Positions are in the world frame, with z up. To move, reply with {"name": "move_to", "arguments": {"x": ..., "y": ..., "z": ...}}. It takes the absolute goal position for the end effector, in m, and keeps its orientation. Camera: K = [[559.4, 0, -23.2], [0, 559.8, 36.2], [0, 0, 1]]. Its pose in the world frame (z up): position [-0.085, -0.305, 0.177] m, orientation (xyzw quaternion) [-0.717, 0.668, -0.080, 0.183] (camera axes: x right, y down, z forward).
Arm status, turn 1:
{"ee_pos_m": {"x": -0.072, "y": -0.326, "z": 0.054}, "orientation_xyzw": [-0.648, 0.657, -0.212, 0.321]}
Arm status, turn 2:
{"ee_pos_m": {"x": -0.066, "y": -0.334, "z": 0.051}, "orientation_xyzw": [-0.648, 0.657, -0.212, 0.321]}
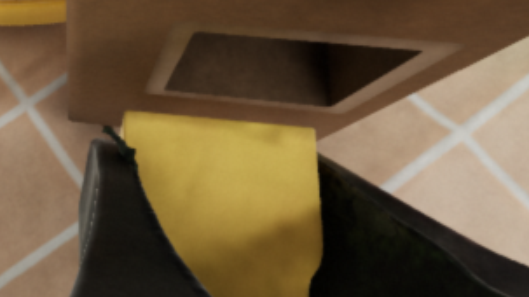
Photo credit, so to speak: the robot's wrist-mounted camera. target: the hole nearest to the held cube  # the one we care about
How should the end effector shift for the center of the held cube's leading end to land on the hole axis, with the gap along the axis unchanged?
{"name": "move_to", "arguments": {"x": -0.067, "y": -0.345, "z": 0.063}}
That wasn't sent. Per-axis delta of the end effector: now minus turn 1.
{"x": 0.006, "y": -0.008, "z": -0.003}
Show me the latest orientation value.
[-0.648, 0.657, -0.212, 0.321]
